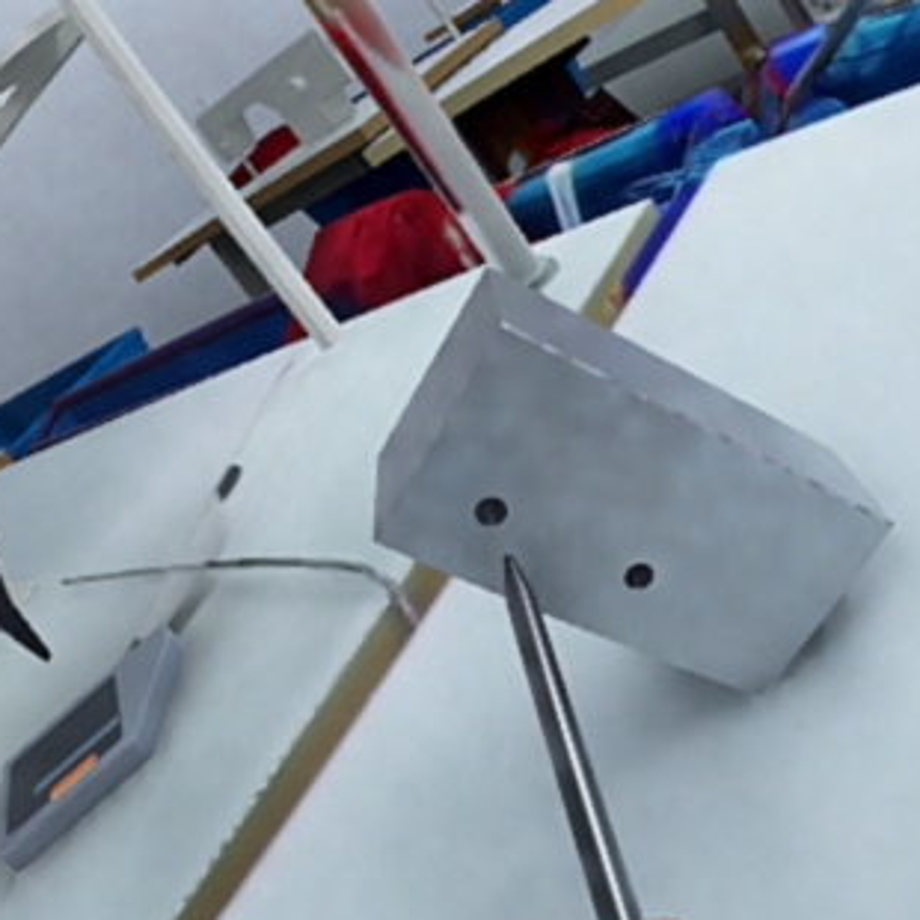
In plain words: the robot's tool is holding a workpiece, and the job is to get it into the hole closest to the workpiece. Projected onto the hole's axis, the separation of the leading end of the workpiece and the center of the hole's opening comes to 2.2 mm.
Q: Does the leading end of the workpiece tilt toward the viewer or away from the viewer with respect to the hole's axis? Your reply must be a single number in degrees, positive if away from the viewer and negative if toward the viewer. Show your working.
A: If it were straight, the workpiece would be seen about 33° from end-on
It's seen about 37° from end-on
Its tail end leans 37 - 33 = 4° away from the viewer, so its leading end points toward the viewer
So: -4

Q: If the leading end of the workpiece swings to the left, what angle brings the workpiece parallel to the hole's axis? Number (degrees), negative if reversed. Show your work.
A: Leading end at (508, 558)
50 mm back along its center line: (577, 785)
If it were straight, that would be at (545, 775)
The difference has a component of 30.1 px to the right
At about 8.21 px/mm, that's 30.1 / 8.21 = 3.7 mm
Its tail end leans asin(3.7 / 50) = 4° that way, so its leading end points to the left
So: -4

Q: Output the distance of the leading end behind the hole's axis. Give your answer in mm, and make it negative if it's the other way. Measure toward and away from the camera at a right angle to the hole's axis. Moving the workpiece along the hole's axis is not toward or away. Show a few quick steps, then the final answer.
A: Leading end at (508, 558), hole at (491, 511)
Gap along the axis ≈ 2.2 mm
Pushed straight in, it lands at (507, 551)
Its miss has a component of 41.9 px away from the viewer
Scale that way ≈ 5.21 px/mm
Offset = 41.9 / 5.21 = 8.0 mm
So: 8.0

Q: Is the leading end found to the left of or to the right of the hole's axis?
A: right
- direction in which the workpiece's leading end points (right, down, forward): [-0.17, -0.38, 0.91]
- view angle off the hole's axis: 30°
